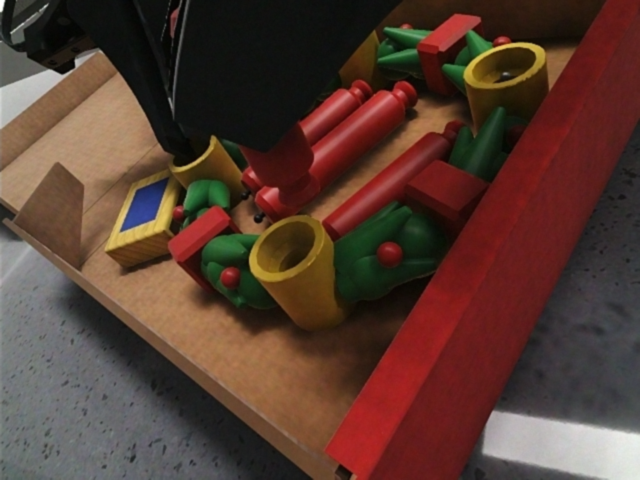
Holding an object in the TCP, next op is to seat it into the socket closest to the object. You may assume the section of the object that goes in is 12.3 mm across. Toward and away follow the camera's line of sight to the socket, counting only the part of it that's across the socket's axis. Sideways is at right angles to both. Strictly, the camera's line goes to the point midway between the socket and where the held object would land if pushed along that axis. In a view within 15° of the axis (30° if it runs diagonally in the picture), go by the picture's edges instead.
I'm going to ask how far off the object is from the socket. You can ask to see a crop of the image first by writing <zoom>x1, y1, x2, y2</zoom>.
<zoom>190, 60, 430, 300</zoom>
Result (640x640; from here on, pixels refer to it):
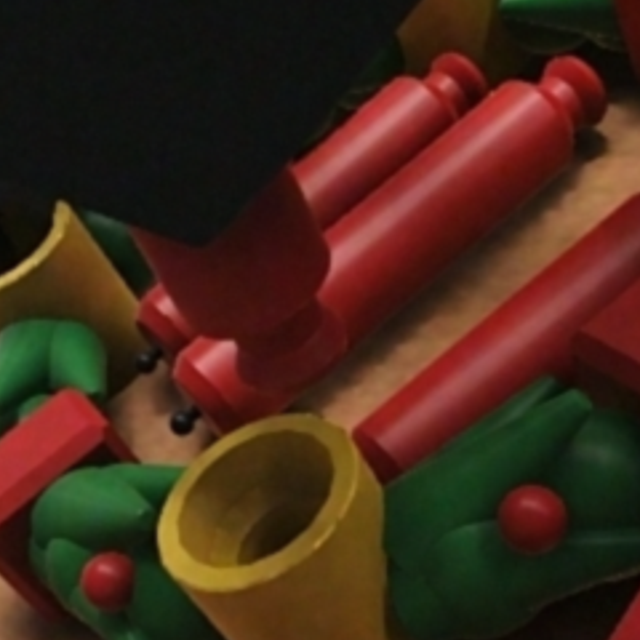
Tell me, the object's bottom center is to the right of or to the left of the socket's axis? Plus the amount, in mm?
right, 11.8 mm
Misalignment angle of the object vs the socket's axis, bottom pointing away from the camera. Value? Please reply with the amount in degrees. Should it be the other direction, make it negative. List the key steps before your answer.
Bottom at [297, 360]
10 mm back along its center line: [257, 285]
If it were straight, that would be at [253, 289]
The difference has a component of 1.7 px further from the camera
At about 5.47 px/mm, that's 1.7 / 5.47 = 0.3 mm
Its top leans asin(0.3 / 10) = 2° that way, so its bottom points nearer to the camera
Final answer: -2
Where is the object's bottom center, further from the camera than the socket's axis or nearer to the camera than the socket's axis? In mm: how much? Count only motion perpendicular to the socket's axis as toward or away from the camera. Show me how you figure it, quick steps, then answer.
Bottom at [297, 360], socket at [254, 496]
Gap along the axis ≈ 9.2 mm
Pushed straight in, it lands at [334, 419]
Its miss has a component of 18.5 px further from the camera
Scale that way ≈ 5.92 px/mm
Offset = 18.5 / 5.92 = 3.1 mm
Final answer: further, 3.1 mm
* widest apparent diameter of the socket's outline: 176 px
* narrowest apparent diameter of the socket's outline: 112 px
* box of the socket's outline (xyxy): [178, 430, 332, 568]
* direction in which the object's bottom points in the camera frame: [0.37, 0.67, 0.64]
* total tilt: 4°
